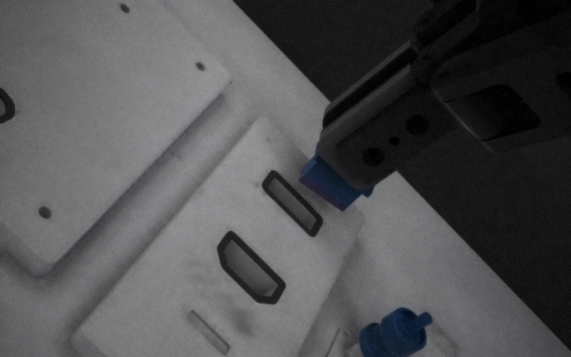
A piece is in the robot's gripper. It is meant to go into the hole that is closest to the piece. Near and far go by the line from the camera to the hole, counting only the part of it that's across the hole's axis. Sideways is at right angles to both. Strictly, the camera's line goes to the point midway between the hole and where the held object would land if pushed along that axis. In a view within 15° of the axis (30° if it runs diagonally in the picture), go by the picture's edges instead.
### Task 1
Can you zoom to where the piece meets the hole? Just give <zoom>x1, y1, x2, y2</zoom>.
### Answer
<zoom>240, 120, 370, 250</zoom>
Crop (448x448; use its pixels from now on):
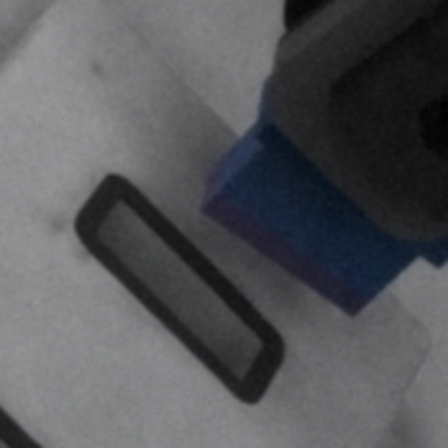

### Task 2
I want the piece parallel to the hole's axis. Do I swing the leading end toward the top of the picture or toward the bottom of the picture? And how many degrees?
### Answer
6° up

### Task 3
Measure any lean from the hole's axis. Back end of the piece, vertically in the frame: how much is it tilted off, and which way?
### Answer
6°, up

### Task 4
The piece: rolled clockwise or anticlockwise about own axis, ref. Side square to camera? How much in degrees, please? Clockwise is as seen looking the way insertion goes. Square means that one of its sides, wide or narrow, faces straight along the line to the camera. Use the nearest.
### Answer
20° anticlockwise

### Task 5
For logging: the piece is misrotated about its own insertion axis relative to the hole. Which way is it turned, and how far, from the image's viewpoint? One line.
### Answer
counterclockwise 12 degrees

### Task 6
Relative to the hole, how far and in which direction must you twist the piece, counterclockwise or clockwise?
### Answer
Twist it 12° clockwise.

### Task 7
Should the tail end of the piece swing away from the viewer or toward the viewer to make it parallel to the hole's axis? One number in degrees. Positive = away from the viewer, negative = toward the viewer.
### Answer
-5

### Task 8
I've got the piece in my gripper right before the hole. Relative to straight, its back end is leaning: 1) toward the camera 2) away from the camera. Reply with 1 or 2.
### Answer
2

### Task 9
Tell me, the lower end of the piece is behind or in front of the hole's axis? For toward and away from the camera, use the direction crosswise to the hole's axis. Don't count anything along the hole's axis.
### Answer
Behind

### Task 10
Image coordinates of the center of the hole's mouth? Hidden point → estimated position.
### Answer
[182, 287]

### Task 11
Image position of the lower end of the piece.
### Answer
[279, 245]

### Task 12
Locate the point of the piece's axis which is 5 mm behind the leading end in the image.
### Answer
[313, 212]

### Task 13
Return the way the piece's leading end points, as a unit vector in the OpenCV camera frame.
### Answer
[-0.60, 0.62, 0.51]

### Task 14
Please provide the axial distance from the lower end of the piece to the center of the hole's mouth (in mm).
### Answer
7.8

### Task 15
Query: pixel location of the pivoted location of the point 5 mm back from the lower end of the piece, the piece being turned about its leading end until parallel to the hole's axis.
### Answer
[315, 217]

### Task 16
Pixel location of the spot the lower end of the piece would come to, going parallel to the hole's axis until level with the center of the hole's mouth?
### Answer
[225, 287]
